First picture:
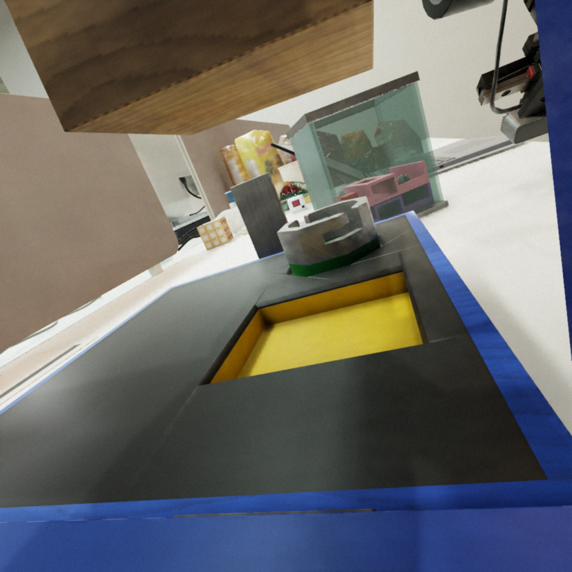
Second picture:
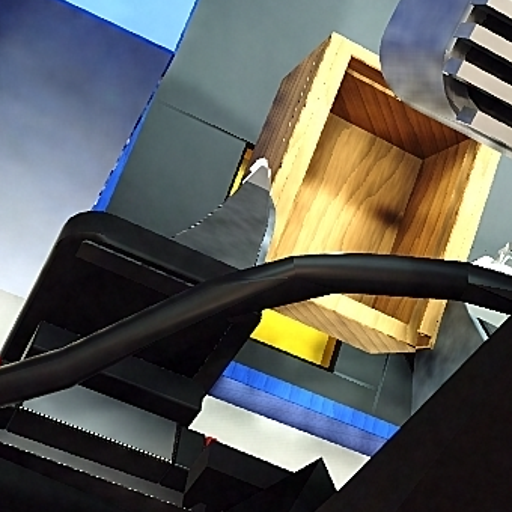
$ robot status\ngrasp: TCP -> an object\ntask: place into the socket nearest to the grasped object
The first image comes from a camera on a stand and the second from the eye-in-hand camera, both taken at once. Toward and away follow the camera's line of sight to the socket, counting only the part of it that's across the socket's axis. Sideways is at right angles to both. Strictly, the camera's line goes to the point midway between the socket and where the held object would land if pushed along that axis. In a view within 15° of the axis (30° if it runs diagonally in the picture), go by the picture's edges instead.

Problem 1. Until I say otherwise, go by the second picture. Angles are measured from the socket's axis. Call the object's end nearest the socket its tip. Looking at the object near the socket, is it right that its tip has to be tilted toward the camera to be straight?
Yes
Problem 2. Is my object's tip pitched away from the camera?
Yes.
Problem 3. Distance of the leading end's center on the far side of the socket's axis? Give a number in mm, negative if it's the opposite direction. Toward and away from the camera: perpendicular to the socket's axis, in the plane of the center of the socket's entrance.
-13
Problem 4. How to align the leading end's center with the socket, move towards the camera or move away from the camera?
away
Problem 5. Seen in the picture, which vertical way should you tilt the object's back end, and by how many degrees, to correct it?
Up, 3°
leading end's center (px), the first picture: [244, 95]
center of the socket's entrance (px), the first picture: [314, 317]
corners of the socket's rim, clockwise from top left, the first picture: [255, 304], [403, 264], [427, 342], [199, 385]
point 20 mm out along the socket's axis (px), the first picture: [291, 257]
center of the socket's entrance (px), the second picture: [289, 255]
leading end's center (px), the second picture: [326, 215]
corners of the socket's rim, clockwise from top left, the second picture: [247, 142], [382, 206], [332, 372], [184, 312]
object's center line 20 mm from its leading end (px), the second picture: [358, 201]
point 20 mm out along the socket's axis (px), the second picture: [314, 242]
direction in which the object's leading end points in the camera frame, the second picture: [-0.36, 0.16, 0.92]
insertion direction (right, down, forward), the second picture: [-0.39, 0.24, 0.89]
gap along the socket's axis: 60 mm
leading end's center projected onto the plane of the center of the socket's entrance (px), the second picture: [248, 261]
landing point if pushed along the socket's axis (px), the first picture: [332, 332]
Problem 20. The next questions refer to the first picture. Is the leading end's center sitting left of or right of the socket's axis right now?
right
